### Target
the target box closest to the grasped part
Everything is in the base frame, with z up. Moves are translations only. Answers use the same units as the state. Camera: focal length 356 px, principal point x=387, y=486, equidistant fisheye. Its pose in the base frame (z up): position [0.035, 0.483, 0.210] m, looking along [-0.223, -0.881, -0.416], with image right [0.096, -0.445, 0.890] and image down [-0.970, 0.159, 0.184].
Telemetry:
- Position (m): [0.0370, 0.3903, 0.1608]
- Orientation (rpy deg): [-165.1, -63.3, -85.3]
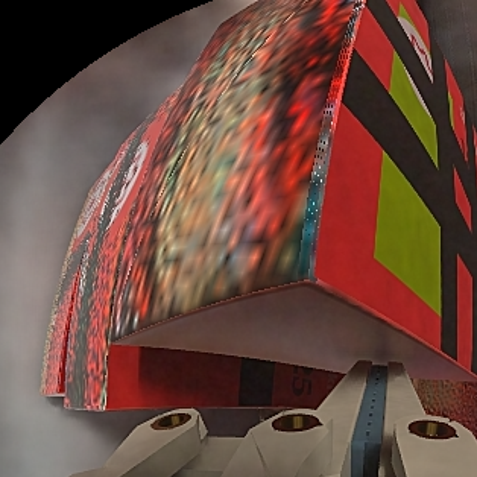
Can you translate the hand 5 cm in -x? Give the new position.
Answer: [-0.0130, 0.3903, 0.1608]
